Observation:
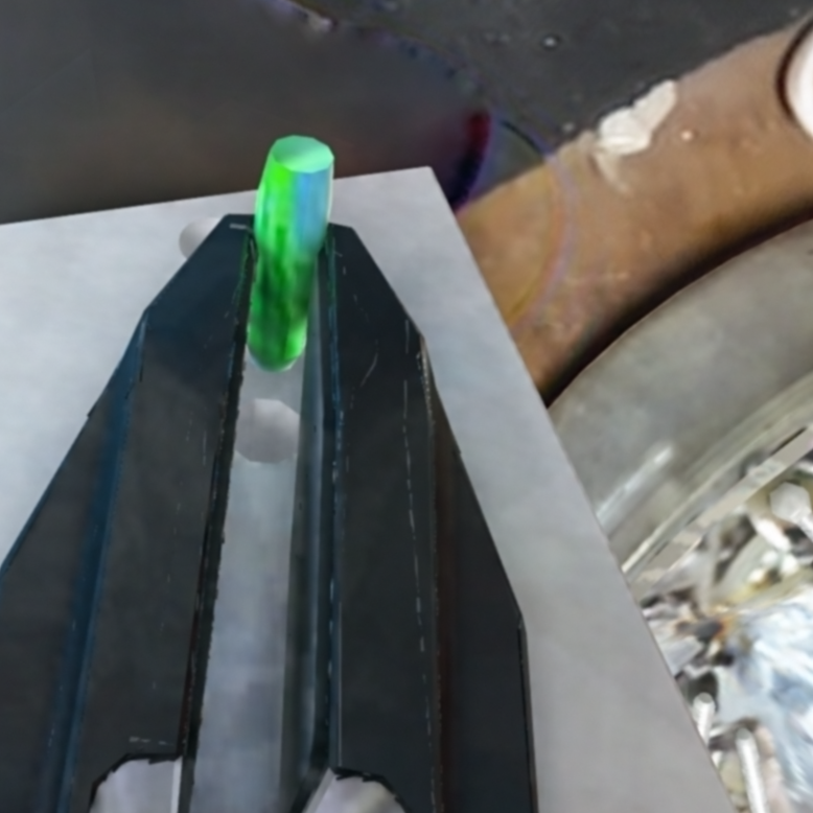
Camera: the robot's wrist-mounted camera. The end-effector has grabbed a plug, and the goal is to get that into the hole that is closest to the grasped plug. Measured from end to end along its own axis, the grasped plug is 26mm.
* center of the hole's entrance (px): [265, 430]
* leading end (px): [271, 355]
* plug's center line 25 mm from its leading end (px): [305, 166]
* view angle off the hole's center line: 31.4°
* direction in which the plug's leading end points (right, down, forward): [-0.12, 0.79, 0.60]
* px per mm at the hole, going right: 8.1
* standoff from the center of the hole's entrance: 23 mm
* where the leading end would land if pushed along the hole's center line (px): [257, 465]
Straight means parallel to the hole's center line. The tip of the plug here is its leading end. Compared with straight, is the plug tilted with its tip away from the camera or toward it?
It's tilted with its tip toward the camera.
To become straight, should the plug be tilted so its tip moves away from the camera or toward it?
It should be tilted so its tip moves away from the camera.
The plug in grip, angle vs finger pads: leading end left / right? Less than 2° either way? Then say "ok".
ok
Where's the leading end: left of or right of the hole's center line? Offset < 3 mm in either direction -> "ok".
ok
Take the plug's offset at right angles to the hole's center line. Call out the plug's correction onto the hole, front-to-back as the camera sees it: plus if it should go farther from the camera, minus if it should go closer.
+5 mm
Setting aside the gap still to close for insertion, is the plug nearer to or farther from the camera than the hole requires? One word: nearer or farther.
nearer
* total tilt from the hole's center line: 10.1°
